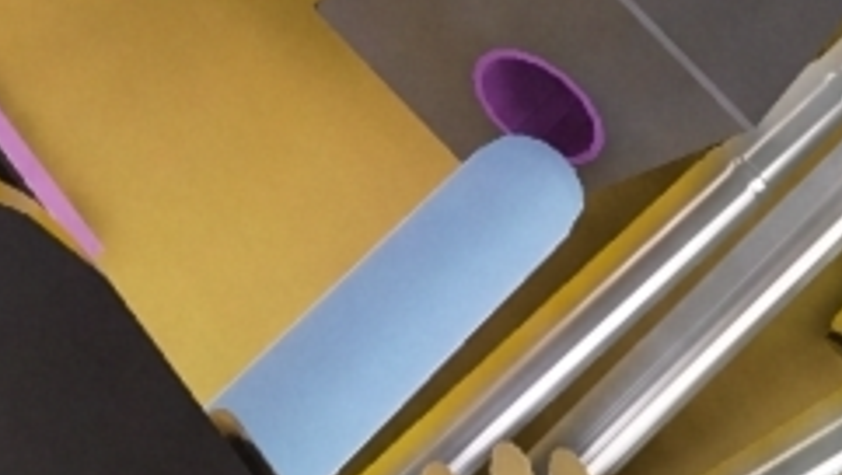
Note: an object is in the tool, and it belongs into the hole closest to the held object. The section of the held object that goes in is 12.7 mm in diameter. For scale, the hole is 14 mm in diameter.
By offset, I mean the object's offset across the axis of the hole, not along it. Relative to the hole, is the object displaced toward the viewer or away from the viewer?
Away from the viewer
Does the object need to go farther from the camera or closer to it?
Closer to the camera, by 1.7 mm.
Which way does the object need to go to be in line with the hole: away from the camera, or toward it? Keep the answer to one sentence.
It needs to go toward the camera.
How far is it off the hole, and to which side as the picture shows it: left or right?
4.9 mm to the right
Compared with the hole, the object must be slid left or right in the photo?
Left
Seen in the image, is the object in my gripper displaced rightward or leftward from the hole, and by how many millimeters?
Rightward, 4.9 mm
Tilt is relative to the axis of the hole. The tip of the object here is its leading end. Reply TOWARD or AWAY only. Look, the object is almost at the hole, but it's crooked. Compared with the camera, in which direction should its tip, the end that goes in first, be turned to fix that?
TOWARD
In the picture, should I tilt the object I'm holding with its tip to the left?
Yes
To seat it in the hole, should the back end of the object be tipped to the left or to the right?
right
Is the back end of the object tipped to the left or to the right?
left
